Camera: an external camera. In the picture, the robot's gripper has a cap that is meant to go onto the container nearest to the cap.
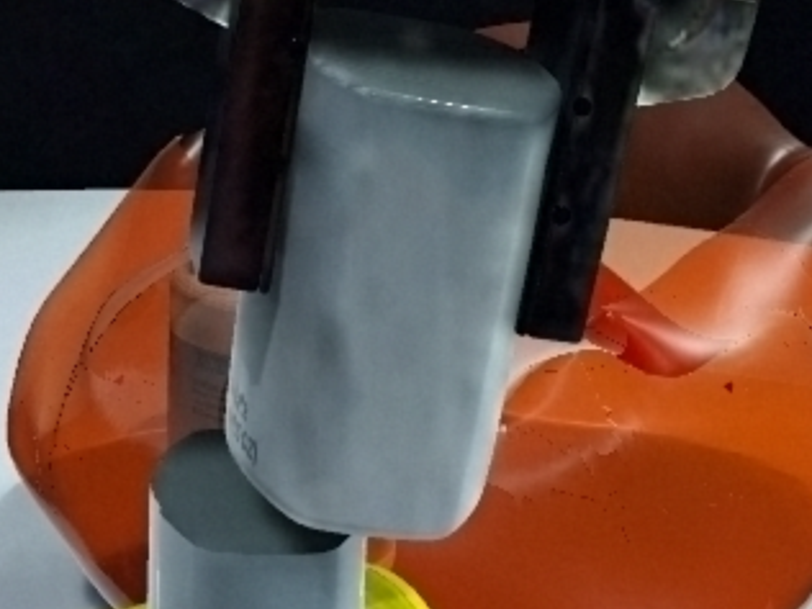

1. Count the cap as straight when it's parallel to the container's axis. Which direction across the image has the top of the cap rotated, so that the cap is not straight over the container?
Right
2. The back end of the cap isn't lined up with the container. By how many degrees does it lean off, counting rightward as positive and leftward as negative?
+5°
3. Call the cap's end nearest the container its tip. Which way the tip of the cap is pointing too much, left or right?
It points too much to the left.
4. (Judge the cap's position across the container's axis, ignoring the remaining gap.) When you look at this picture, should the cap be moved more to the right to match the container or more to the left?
left
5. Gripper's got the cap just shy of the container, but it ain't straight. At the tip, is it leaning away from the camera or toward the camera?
Away
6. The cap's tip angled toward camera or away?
away
